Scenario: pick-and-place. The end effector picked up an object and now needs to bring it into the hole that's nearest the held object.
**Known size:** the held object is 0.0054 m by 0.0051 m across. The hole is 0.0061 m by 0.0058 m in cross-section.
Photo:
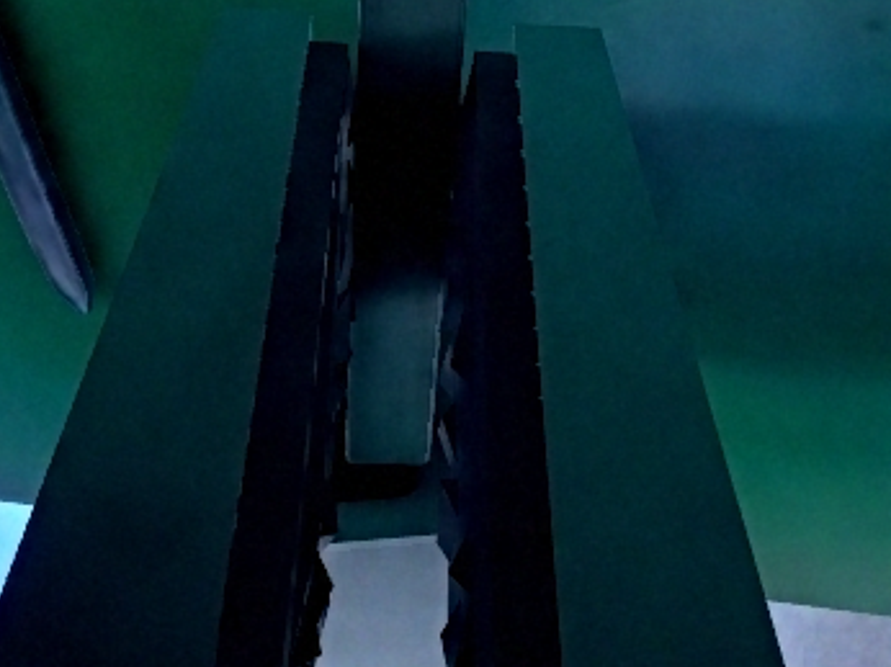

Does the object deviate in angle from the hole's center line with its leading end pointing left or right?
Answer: Left

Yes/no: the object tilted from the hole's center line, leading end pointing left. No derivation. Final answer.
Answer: Yes

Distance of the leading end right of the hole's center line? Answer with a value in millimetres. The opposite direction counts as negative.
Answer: +1.8

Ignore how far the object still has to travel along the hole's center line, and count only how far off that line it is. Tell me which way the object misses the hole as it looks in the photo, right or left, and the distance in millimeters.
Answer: Right, 1.8 millimeters

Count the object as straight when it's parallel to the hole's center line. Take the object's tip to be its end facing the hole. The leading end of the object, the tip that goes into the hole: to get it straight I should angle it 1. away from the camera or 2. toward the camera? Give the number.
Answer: 1

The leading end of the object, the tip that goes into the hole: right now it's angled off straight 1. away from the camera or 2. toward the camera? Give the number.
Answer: 2

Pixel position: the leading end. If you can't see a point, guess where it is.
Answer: (387, 431)

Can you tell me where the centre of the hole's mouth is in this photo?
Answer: (360, 446)

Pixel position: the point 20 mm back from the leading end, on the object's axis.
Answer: (402, 172)

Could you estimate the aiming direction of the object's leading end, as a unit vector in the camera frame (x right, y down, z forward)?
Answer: [-0.06, 0.86, 0.50]

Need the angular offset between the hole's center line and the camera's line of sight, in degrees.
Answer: 36.1

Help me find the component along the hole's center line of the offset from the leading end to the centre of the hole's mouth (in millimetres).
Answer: 1.1
